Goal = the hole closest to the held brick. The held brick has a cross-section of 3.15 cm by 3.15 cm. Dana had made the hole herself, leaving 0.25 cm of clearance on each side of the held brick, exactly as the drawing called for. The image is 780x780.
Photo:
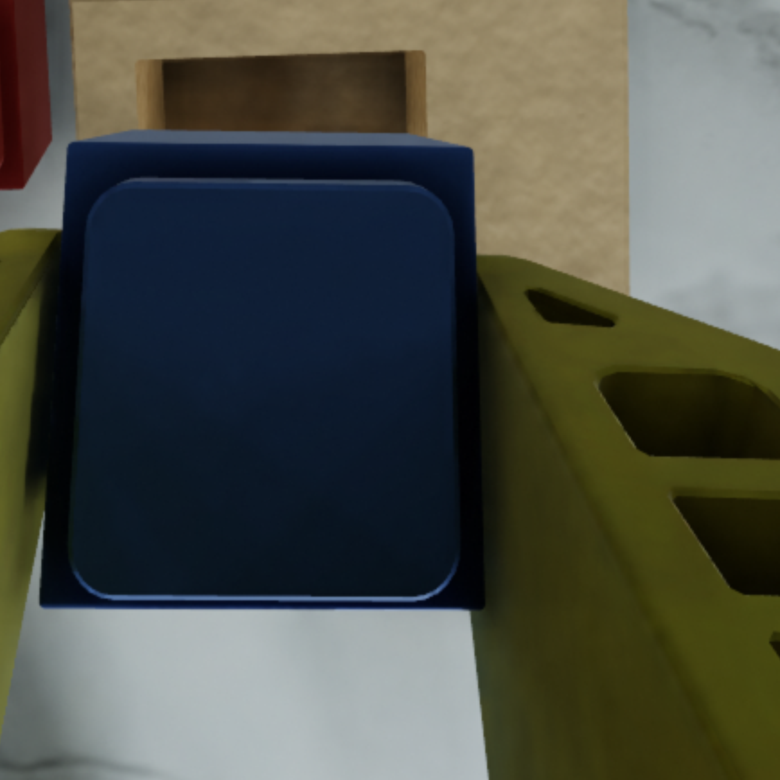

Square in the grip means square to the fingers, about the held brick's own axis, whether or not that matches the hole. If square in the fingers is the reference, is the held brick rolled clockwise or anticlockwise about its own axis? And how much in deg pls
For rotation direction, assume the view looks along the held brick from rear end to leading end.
1° anticlockwise

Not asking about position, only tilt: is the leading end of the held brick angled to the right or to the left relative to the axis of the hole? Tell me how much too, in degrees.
1° left

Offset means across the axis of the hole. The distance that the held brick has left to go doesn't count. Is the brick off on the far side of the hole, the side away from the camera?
Yes

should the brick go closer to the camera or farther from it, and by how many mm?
closer to the camera, 1 mm

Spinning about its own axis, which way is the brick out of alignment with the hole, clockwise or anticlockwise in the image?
It's out clockwise.

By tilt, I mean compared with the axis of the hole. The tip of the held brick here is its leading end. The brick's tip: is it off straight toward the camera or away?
Away, by 19°.

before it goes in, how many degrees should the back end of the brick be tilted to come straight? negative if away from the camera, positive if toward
-19°

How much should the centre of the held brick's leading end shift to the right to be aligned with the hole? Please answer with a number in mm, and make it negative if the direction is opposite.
2

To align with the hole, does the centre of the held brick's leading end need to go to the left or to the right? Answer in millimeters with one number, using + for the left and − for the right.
-2

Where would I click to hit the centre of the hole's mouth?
[285, 195]

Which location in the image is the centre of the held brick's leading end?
[267, 282]

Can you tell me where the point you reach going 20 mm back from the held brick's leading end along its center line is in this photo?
[267, 318]

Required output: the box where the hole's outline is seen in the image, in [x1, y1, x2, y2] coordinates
[134, 50, 431, 337]

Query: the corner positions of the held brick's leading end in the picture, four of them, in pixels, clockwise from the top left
[128, 129], [411, 133], [415, 445], [113, 443]

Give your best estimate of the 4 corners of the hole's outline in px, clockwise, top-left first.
[134, 60], [425, 50], [431, 328], [148, 337]

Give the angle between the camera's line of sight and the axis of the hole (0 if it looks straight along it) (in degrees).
24

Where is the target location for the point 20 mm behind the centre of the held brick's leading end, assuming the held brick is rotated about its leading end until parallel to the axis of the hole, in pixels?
[263, 395]

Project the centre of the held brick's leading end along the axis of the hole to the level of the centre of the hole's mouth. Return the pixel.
[271, 200]

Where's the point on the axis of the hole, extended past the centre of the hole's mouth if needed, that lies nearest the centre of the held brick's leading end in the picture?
[284, 277]
